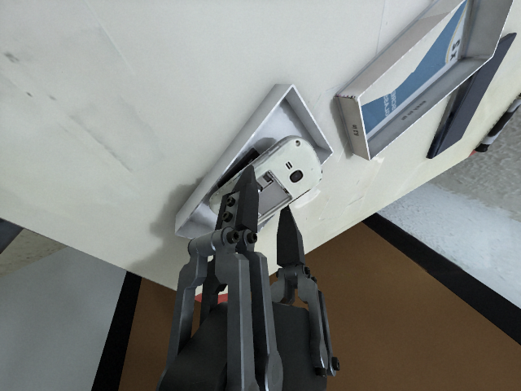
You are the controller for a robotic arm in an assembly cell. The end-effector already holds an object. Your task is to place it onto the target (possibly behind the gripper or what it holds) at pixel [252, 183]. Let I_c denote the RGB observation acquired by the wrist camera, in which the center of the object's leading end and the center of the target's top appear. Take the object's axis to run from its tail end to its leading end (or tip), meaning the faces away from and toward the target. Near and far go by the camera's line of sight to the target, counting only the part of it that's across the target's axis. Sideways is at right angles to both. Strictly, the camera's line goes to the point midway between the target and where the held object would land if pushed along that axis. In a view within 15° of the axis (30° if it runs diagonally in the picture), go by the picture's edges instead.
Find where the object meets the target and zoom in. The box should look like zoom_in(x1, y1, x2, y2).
zoom_in(190, 80, 360, 250)
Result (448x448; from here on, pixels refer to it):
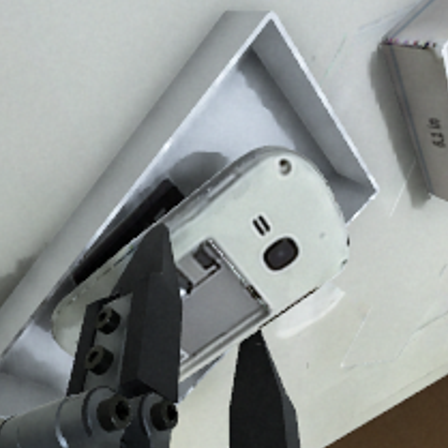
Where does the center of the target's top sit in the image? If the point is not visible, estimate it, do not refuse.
(164, 272)
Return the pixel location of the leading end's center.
(198, 276)
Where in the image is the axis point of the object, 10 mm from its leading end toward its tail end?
(206, 292)
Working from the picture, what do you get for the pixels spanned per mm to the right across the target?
2.5
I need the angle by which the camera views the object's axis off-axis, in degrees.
39°
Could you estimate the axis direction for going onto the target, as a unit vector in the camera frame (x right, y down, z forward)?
[-0.37, -0.55, 0.74]
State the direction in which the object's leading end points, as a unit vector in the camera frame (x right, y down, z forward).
[-0.25, -0.62, 0.75]
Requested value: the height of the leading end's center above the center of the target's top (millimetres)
18.1 mm
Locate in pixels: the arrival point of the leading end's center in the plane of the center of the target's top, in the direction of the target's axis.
(180, 253)
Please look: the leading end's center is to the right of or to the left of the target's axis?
right
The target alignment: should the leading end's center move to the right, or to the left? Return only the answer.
left
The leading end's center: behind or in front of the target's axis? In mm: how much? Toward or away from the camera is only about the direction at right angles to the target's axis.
in front, 2.7 mm
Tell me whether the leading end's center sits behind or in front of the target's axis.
in front
